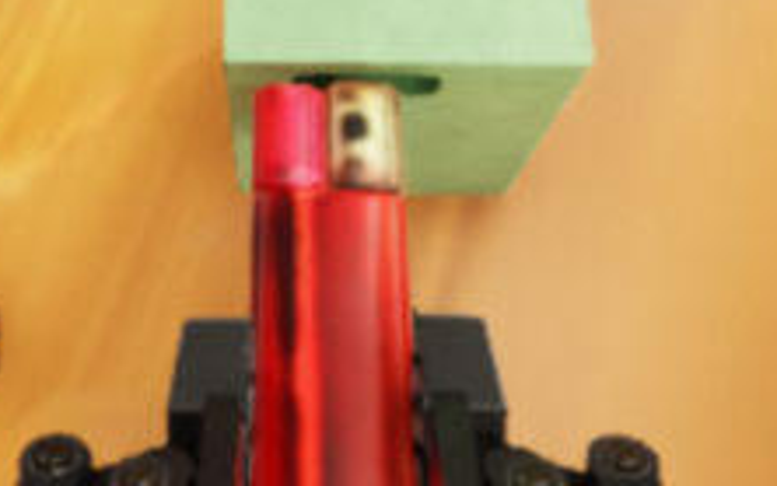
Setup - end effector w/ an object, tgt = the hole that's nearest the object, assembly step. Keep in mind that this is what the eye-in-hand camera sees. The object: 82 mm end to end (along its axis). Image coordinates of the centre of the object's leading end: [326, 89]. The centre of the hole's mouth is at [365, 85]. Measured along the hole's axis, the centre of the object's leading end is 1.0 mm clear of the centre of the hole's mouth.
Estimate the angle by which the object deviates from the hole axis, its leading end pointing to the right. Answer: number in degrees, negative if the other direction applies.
0
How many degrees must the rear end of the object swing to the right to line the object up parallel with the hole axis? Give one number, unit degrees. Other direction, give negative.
0
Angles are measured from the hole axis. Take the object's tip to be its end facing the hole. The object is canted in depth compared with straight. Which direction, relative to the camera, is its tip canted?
Away from the camera
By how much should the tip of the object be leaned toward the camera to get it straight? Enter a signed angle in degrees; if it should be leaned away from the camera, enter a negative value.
6°
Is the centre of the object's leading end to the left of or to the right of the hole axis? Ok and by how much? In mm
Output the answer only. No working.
5.7 mm left
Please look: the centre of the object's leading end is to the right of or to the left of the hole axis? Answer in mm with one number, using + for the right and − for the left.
-5.7
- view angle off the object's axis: 68 degrees
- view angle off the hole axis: 73 degrees
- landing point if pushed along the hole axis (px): [326, 82]
